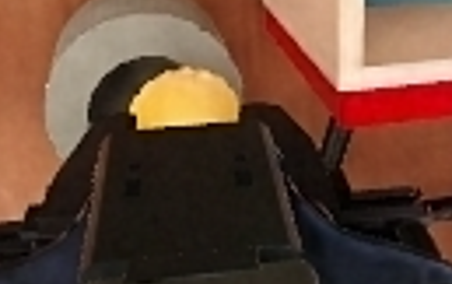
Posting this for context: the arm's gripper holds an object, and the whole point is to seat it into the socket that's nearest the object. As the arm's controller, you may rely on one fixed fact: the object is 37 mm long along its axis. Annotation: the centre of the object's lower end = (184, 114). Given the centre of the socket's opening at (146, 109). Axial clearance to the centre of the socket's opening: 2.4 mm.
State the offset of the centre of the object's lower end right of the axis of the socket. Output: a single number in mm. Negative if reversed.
10.2

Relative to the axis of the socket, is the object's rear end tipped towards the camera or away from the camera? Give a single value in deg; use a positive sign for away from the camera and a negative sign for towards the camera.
3.6

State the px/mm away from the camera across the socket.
3.2

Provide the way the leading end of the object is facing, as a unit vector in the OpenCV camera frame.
[-0.12, -0.37, 0.92]

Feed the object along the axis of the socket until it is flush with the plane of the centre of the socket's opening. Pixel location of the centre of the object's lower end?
(183, 111)

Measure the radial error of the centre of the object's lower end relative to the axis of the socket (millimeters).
10.6 mm
